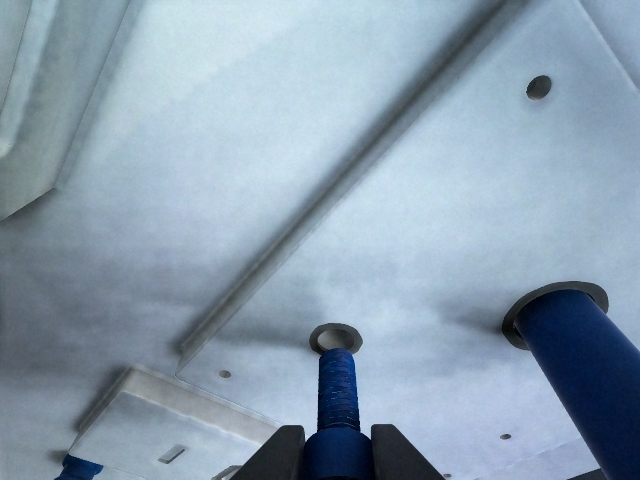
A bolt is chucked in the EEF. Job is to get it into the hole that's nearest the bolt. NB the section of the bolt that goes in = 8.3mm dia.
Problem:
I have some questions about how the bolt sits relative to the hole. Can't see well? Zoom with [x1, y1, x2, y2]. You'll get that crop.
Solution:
[200, 240, 440, 480]
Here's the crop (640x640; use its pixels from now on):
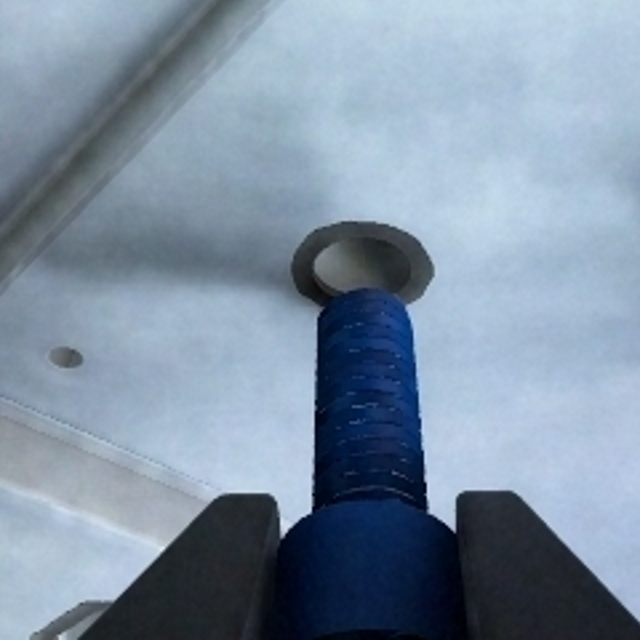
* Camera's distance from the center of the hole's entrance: 8.4 cm
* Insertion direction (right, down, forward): [0.02, -0.55, 0.83]
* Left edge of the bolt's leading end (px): [316, 324]
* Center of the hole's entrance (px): [362, 271]
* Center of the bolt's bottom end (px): [364, 324]
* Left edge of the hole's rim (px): [312, 271]

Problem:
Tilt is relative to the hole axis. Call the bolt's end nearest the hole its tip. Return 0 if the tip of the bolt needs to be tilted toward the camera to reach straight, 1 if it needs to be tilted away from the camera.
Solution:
0
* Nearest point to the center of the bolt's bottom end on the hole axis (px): [363, 311]
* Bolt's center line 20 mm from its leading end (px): [369, 552]
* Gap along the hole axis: 4.3 mm
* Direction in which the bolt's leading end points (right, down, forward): [0.03, -0.44, 0.90]
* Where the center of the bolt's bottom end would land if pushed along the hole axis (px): [363, 284]
